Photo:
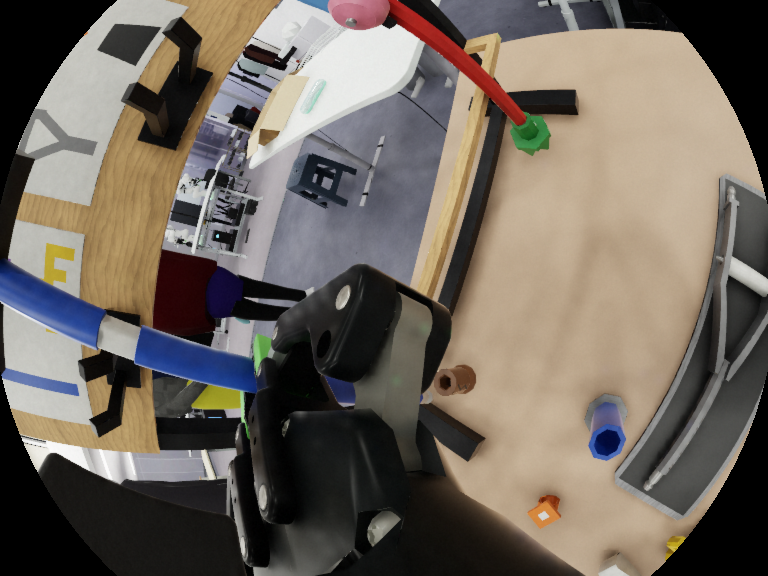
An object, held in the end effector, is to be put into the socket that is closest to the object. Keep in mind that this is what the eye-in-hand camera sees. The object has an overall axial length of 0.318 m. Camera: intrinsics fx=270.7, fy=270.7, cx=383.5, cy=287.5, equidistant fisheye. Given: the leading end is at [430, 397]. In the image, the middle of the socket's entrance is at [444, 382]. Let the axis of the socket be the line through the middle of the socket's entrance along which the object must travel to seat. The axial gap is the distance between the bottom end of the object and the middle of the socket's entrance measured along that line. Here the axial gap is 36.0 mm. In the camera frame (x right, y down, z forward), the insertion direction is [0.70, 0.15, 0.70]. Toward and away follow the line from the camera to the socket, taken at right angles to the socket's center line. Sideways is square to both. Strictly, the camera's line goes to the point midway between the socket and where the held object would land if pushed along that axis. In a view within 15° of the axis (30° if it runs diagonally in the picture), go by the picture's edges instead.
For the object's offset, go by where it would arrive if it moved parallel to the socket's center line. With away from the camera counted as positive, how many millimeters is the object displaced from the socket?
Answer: -5 mm
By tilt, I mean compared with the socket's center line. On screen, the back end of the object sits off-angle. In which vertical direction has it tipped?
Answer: Up
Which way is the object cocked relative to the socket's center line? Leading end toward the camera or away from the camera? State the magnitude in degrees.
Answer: away, 6 degrees
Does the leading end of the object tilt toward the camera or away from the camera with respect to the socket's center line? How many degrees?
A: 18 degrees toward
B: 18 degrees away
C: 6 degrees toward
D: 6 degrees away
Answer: D
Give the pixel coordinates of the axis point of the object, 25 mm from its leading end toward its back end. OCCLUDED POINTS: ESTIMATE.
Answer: [414, 396]
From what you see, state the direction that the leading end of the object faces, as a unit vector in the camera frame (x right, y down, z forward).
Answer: [0.65, 0.34, 0.68]
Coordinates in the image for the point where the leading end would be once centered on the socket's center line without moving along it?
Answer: [423, 387]
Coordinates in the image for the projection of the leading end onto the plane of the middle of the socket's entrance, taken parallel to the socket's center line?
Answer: [450, 391]
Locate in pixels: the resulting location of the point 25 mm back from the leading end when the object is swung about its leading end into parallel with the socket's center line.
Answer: [412, 401]
